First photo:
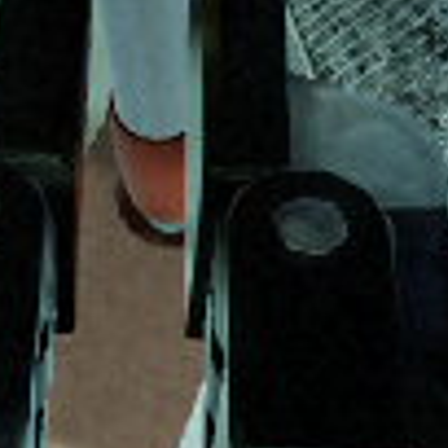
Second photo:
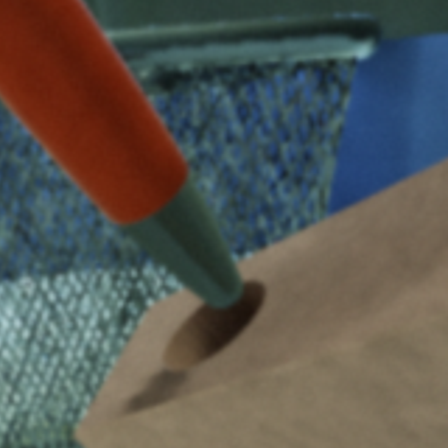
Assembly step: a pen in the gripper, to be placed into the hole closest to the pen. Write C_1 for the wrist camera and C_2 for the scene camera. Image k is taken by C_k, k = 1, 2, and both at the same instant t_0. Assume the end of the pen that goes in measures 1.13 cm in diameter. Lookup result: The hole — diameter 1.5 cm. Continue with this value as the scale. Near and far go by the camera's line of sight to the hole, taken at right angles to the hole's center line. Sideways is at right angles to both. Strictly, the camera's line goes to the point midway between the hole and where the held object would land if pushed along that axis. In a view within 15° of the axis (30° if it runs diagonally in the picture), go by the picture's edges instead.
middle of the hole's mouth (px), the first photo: (168, 198)
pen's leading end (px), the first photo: (171, 218)
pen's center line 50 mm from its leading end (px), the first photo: (159, 110)
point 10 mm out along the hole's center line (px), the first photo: (182, 167)
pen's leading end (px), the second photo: (227, 296)
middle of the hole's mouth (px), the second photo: (211, 325)
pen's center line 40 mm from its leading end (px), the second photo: (18, 23)
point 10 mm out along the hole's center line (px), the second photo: (154, 267)
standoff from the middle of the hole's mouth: 0.2 cm
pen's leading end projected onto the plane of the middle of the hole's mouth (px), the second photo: (239, 307)
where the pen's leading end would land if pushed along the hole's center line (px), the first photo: (168, 223)
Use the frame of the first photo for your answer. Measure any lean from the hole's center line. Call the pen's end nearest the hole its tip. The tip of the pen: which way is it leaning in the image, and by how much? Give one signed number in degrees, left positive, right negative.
-7°
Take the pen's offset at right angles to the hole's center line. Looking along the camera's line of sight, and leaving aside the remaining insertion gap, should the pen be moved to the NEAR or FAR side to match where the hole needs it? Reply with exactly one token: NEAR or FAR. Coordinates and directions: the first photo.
FAR
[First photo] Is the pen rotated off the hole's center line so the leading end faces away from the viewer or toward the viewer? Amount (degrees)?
away, 14°
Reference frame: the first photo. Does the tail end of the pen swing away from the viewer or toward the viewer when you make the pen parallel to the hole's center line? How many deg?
away, 14°
